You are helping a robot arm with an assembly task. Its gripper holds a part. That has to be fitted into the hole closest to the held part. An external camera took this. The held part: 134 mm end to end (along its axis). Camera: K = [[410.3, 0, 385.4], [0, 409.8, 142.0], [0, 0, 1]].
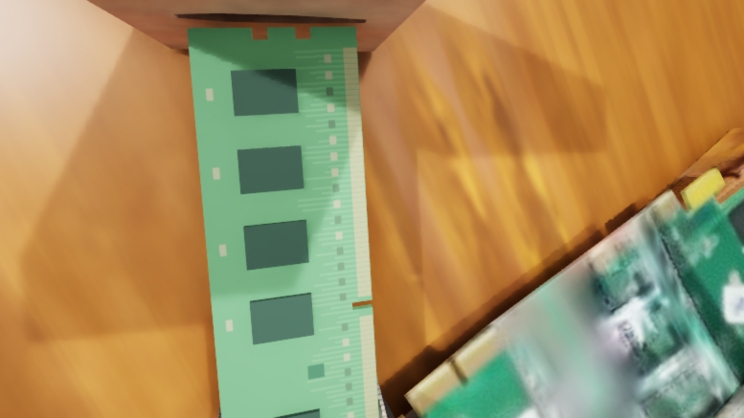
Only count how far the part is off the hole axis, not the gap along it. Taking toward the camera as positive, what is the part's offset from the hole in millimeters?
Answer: -2.0 mm

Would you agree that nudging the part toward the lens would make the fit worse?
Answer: No
